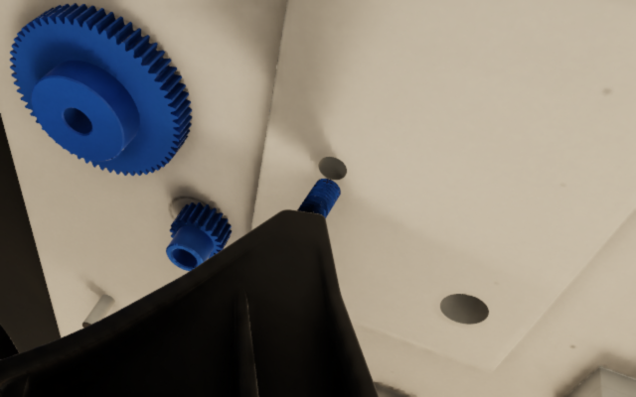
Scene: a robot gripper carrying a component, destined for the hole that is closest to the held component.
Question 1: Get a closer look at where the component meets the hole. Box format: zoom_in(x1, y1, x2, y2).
zoom_in(290, 140, 390, 240)
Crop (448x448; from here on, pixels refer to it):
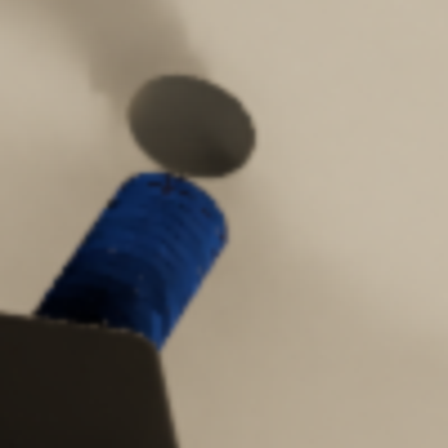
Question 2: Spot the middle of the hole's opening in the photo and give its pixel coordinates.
(190, 128)
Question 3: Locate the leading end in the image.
(170, 218)
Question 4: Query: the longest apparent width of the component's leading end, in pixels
122 px
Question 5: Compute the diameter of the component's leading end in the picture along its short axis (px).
87 px
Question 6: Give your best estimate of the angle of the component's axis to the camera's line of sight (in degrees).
44.0°
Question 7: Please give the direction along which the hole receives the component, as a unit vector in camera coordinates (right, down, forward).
[0.28, -0.66, 0.70]
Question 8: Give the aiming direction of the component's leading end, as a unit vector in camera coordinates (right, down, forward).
[0.39, -0.60, 0.70]
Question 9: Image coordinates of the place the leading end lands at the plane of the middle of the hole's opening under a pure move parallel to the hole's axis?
(194, 161)
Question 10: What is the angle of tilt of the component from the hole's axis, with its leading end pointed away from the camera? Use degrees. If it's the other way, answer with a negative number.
0.8
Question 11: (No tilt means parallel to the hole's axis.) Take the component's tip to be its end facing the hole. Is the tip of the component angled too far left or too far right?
Too far right
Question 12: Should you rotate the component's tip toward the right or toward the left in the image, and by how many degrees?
Toward the left, 6.7°
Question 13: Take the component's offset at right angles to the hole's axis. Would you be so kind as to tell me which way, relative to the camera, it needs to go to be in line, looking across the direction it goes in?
Toward the camera
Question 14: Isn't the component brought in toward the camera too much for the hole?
No
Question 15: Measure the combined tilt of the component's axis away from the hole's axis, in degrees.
6.7°
